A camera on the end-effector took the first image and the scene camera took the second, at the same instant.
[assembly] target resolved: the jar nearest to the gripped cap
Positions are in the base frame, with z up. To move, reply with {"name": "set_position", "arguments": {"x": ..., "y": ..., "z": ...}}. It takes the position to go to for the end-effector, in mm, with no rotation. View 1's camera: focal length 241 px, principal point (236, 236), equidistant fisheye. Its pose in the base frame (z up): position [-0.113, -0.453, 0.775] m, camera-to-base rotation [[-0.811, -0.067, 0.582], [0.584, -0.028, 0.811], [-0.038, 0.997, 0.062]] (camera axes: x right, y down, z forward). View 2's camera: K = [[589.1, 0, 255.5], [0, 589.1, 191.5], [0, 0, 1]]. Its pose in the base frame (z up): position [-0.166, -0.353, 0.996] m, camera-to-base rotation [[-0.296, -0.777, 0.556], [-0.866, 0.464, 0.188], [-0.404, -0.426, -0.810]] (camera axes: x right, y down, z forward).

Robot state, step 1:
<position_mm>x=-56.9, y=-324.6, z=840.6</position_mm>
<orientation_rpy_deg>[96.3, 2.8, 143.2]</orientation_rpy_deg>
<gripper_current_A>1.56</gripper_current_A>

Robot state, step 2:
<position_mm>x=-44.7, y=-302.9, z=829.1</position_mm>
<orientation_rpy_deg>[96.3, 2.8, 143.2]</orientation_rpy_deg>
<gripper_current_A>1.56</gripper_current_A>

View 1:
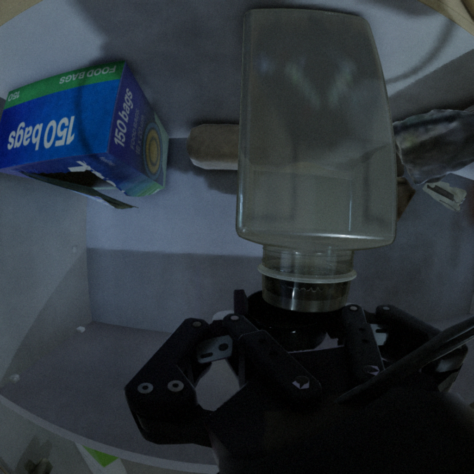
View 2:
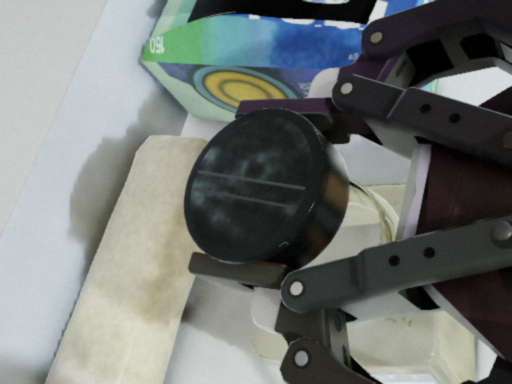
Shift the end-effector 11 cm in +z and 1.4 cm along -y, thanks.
{"name": "set_position", "arguments": {"x": -44.7, "y": -316.9, "z": 939.1}}
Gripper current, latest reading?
1.56 A
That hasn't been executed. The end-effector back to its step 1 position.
{"name": "set_position", "arguments": {"x": -56.9, "y": -324.6, "z": 840.6}}
